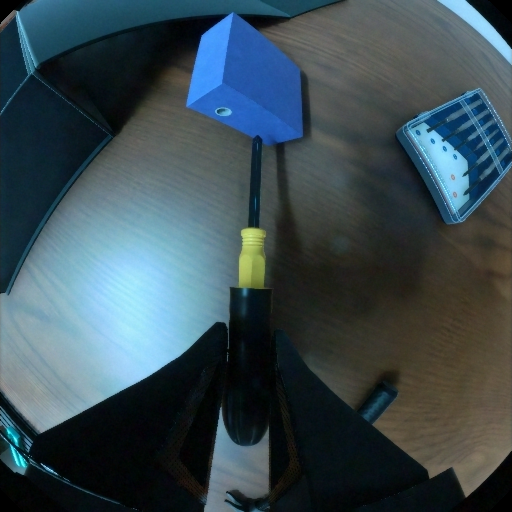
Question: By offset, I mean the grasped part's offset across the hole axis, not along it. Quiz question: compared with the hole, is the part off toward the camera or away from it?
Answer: Away from it

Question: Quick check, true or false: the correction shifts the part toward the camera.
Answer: True

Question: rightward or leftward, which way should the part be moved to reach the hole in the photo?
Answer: leftward

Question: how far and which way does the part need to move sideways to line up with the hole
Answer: 16 mm left

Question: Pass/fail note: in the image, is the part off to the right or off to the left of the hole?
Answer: Off to the right

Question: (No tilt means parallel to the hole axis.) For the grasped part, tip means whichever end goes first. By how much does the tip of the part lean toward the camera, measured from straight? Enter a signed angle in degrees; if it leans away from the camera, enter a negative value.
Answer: -7.6°

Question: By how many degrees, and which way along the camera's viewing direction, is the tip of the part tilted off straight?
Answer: 7.6° away from the camera

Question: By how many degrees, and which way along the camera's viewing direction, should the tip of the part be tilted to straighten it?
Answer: 7.6° toward the camera
